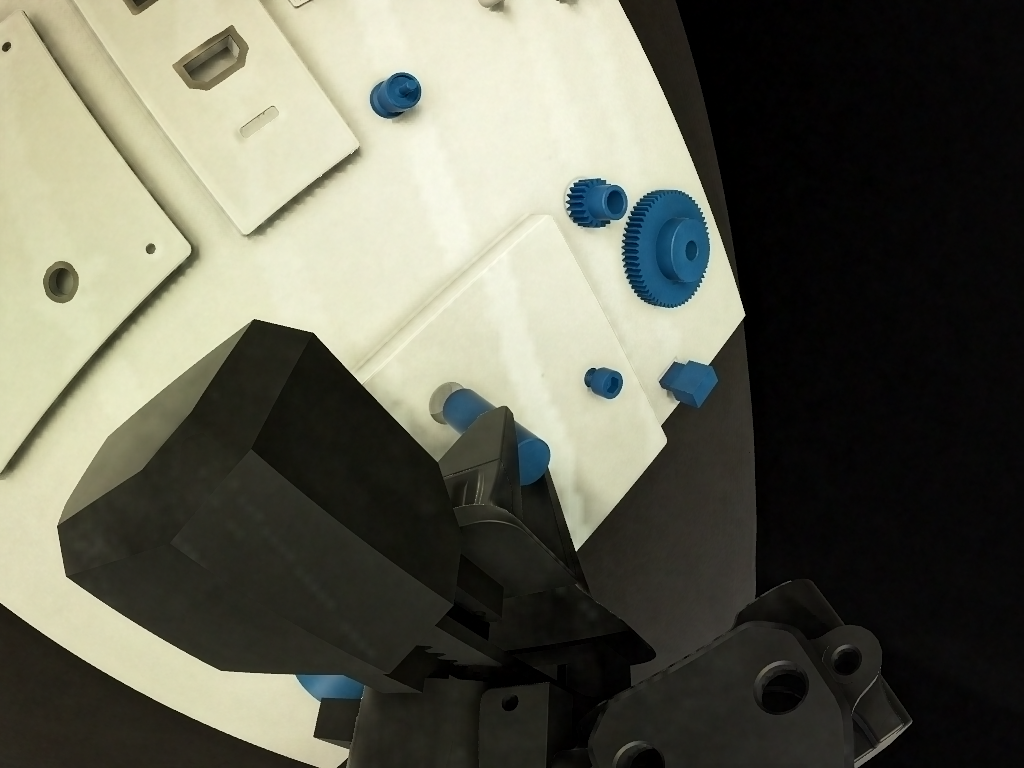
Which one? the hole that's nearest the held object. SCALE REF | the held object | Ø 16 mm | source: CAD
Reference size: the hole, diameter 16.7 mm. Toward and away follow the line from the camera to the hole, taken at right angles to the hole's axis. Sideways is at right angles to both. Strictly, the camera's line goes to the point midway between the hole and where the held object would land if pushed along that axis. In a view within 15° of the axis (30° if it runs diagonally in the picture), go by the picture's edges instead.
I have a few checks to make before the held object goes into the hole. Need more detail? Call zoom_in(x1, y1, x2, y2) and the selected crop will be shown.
zoom_in(390, 320, 590, 520)
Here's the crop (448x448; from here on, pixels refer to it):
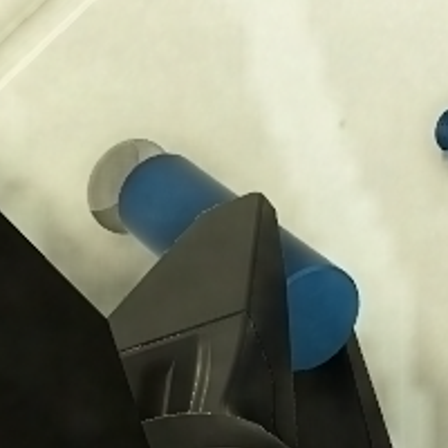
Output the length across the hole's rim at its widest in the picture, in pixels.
98 px
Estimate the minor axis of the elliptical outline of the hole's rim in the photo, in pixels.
82 px
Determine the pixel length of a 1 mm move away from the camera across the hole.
4.9
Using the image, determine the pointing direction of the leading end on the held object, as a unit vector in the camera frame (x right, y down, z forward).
[-0.50, -0.30, 0.81]
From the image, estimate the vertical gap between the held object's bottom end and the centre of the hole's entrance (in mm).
4.5 mm
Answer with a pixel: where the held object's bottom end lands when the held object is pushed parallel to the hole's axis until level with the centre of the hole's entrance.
x=147, y=190
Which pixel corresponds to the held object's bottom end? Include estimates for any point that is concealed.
x=160, y=197
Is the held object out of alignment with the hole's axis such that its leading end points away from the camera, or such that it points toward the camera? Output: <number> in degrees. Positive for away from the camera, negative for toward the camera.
1
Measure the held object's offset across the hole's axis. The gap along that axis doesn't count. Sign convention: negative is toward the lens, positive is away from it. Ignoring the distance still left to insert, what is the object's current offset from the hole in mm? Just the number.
3.0
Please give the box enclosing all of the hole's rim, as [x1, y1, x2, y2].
[88, 140, 175, 234]
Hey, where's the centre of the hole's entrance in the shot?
x=132, y=187
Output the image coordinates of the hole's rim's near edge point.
x=95, y=165
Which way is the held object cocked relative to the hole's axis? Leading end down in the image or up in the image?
up
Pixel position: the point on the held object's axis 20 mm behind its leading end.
x=214, y=241
